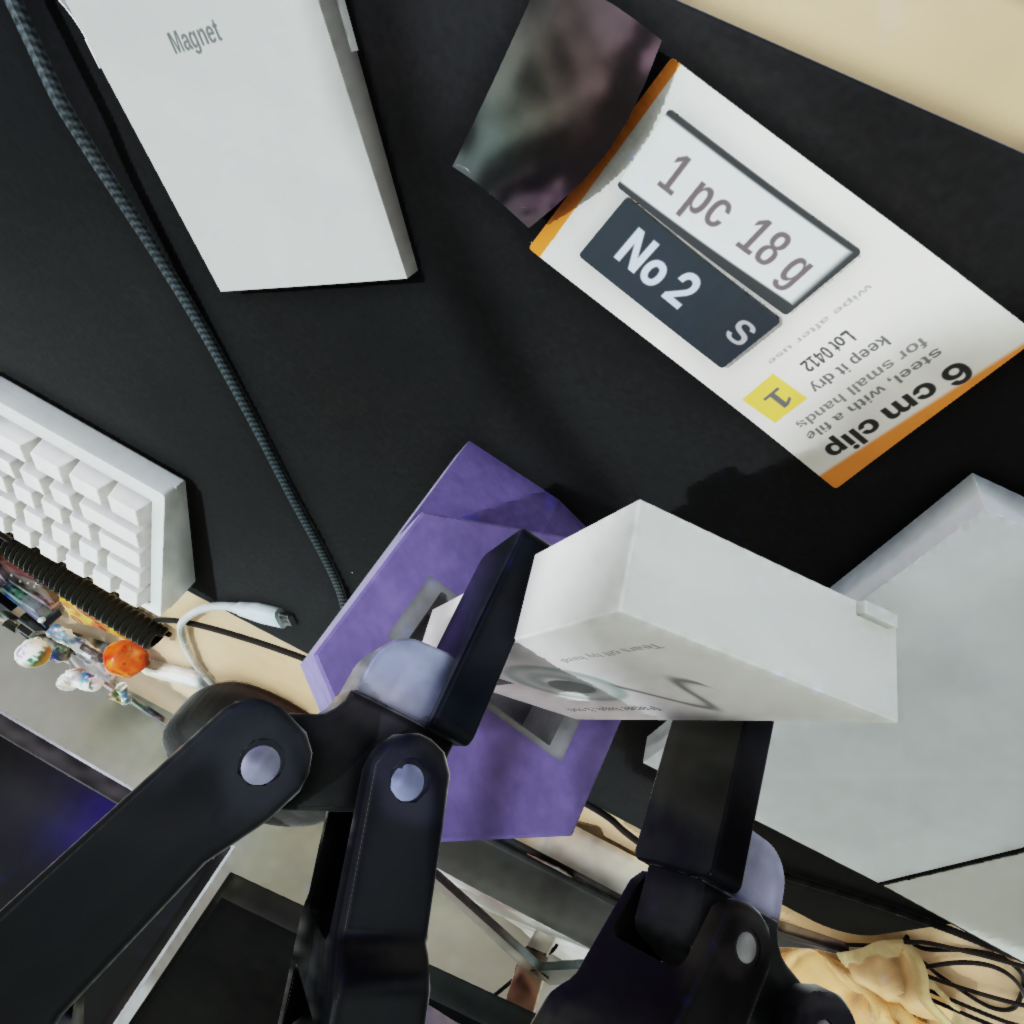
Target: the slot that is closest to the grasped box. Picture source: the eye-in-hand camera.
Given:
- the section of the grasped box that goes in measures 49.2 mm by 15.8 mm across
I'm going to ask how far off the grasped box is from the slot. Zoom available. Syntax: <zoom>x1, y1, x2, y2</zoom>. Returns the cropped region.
<zoom>210, 310, 810, 910</zoom>
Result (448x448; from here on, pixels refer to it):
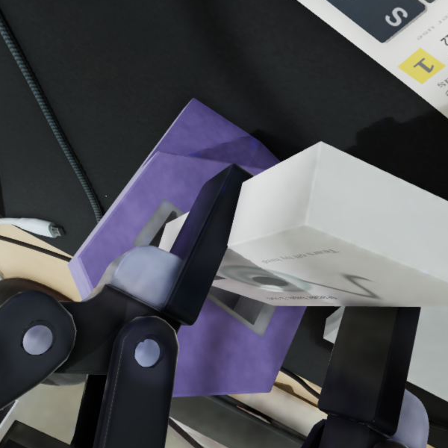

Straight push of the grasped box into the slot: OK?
Not yet. Twist the grasped box 17° clockwise, as seen from its rear end. Then slide it straight in.

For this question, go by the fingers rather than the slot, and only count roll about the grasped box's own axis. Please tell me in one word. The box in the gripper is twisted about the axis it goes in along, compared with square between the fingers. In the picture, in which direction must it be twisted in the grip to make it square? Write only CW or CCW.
CW

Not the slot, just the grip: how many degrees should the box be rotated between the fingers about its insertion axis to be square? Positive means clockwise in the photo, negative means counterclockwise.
11°
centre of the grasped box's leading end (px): (221, 265)
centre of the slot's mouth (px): (213, 267)
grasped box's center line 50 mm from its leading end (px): (296, 251)
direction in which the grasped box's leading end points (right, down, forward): [-0.41, 0.30, 0.86]
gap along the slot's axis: 8.0 mm
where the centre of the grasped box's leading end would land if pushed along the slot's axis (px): (212, 267)
